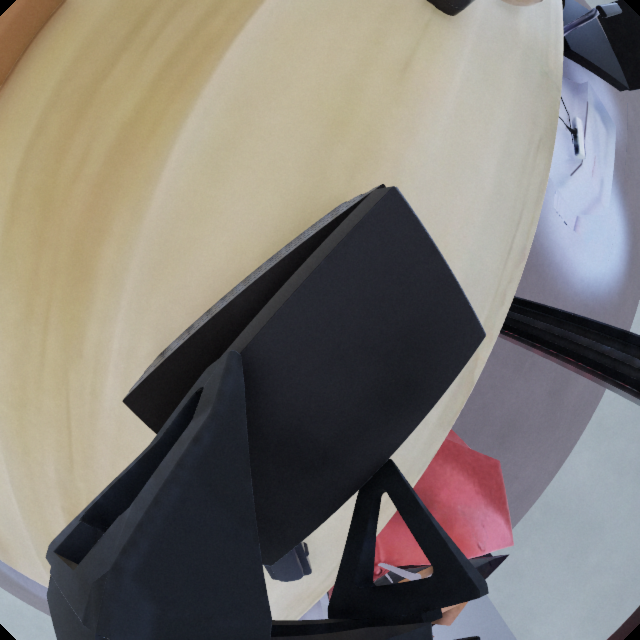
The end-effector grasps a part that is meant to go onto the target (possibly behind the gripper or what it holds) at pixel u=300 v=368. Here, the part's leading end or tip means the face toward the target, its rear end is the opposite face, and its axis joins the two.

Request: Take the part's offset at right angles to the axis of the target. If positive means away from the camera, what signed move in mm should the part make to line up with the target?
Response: -11.0 mm
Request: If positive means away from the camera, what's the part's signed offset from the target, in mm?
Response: +11.0 mm
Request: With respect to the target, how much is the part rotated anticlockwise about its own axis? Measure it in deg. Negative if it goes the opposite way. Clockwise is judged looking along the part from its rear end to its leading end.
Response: 8
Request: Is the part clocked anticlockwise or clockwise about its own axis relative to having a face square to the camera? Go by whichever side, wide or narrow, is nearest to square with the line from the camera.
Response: anticlockwise
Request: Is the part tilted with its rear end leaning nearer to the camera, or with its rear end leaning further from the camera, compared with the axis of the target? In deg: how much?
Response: 4 degrees further
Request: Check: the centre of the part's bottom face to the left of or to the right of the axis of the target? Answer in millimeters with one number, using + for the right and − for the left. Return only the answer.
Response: -3.0
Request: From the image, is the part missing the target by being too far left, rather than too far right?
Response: Yes
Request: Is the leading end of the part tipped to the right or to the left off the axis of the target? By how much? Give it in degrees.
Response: 11 degrees left
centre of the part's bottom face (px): (307, 414)
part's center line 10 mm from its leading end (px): (316, 427)
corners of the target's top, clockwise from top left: (120, 401), (384, 181), (469, 326), (240, 500)
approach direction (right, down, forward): [-0.19, -0.24, 0.95]
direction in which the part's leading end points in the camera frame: [-0.38, -0.25, 0.89]
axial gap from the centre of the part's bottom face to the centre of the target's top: 22.4 mm
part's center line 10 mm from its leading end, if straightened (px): (311, 428)
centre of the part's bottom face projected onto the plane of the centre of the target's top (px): (300, 390)
